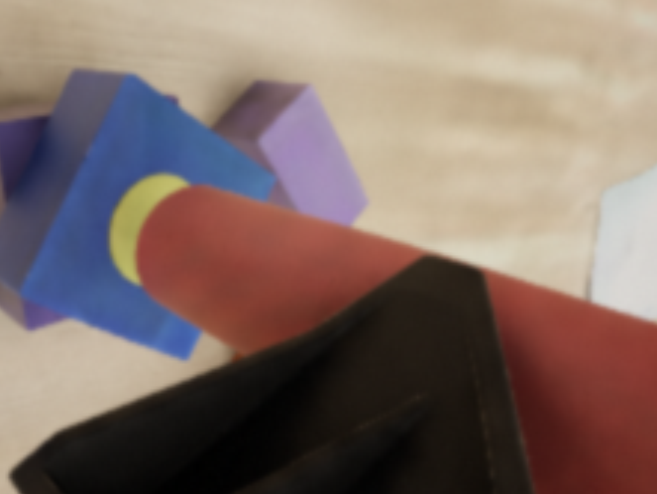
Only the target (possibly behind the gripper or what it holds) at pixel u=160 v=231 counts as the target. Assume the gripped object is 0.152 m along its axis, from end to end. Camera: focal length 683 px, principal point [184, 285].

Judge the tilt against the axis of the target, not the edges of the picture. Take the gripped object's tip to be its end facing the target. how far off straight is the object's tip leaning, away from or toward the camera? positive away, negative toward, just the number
+3°
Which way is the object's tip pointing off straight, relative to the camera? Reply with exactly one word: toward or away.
away
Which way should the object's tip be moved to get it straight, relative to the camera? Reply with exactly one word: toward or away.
toward
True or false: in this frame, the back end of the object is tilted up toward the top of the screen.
False
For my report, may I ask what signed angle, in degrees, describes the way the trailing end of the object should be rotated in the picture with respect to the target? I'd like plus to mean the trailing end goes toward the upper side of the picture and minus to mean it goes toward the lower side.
+2°
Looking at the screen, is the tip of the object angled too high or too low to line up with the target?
Too high
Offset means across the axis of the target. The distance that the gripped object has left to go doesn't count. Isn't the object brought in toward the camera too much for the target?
Yes
